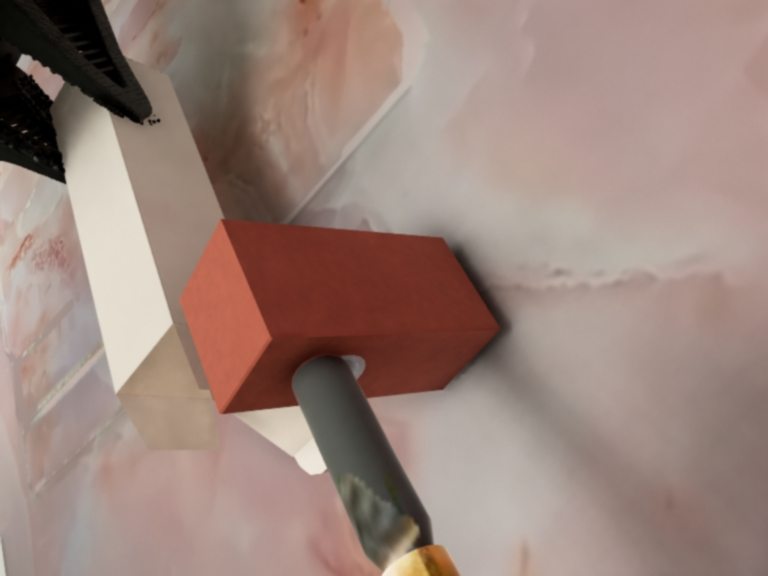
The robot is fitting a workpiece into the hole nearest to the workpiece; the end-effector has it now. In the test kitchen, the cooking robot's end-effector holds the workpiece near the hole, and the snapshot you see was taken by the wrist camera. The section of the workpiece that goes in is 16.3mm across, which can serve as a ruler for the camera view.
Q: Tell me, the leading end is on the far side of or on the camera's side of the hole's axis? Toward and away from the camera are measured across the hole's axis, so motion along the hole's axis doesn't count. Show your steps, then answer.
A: Leading end at (319, 374), hole at (330, 378)
Gap along the axis ≈ 2.5 mm
Pushed straight in, it lands at (315, 367)
Its miss has a component of 16.2 px towards the camera
Scale that way ≈ 1.61 px/mm
Offset = 16.2 / 1.61 = 10.1 mm
So: camera's side
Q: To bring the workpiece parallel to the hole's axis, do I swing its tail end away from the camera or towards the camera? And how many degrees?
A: 12° away
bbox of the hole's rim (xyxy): [301, 359, 358, 396]
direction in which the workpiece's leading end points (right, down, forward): [-0.40, -0.62, 0.67]
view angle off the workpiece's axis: 51°
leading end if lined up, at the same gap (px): (333, 385)
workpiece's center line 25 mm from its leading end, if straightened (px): (355, 455)
